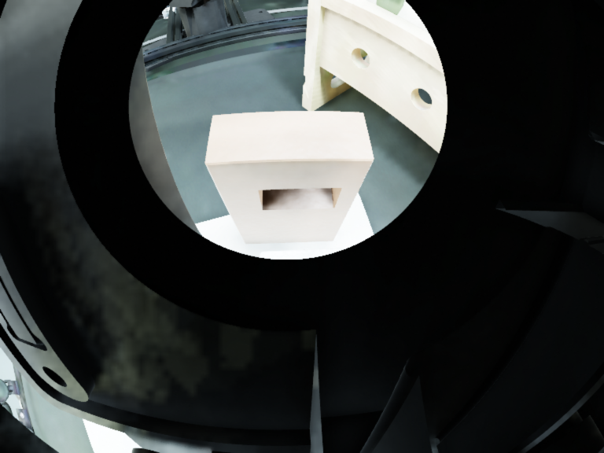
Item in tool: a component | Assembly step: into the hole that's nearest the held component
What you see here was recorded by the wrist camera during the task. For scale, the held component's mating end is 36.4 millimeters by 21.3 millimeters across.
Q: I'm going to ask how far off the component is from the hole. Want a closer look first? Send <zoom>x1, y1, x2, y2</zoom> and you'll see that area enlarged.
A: <zoom>190, 110, 370, 290</zoom>
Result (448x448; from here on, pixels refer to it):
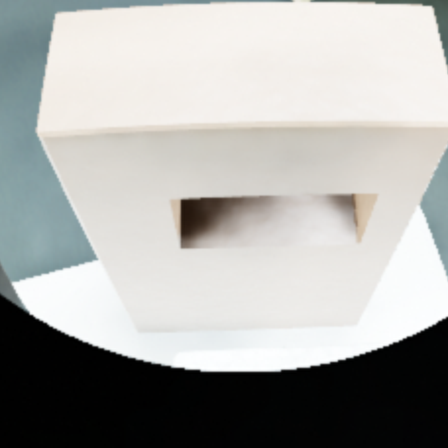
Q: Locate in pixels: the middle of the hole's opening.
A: (272, 222)
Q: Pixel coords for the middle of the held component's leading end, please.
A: (282, 361)
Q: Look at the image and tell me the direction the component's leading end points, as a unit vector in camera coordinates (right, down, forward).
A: [-0.05, -0.94, 0.34]
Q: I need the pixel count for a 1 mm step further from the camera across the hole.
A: 2.2
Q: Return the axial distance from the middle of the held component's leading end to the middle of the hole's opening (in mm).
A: 28.8
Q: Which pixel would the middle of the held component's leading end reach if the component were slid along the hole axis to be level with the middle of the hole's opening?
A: (274, 215)
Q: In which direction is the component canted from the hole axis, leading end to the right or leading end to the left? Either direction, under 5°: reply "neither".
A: neither
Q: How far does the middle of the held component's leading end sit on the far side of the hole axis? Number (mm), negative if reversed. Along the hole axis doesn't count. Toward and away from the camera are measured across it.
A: -3.4
